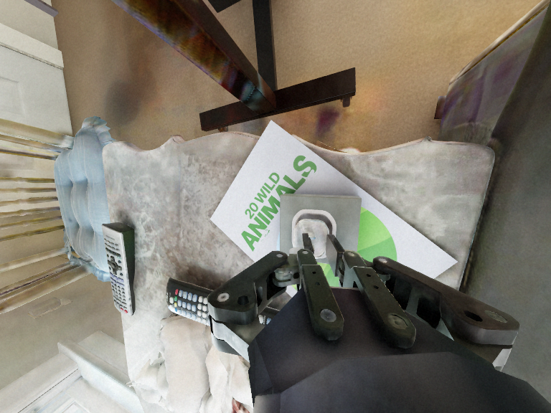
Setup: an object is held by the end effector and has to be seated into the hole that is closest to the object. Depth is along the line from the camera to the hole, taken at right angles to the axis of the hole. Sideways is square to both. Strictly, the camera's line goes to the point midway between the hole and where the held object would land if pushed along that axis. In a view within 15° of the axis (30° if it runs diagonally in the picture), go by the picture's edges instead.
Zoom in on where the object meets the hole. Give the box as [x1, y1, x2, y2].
[260, 200, 360, 300]
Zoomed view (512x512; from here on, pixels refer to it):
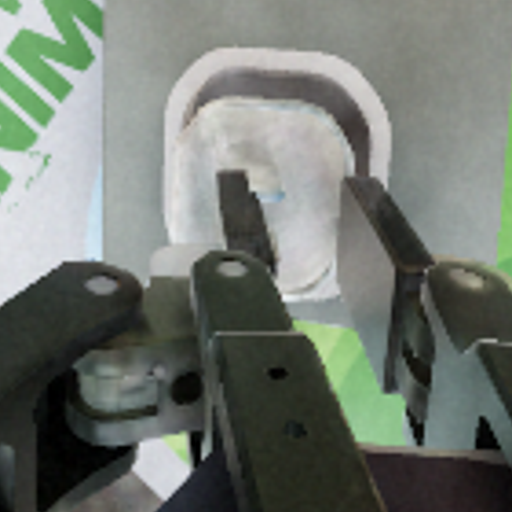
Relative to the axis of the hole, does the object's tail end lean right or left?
Right
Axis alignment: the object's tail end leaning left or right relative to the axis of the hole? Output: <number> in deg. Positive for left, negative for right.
-13
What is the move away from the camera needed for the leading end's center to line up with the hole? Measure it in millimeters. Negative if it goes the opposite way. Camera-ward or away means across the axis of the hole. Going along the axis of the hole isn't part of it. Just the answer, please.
-4
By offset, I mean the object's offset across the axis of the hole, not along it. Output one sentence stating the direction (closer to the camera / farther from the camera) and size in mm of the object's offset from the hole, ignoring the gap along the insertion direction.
The object is 4 mm farther from the camera.
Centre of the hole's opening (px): [271, 174]
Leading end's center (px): [258, 196]
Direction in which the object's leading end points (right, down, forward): [0.12, -0.19, 0.98]
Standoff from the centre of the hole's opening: 4 mm
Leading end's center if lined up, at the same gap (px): [267, 181]
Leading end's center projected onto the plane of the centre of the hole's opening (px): [262, 189]
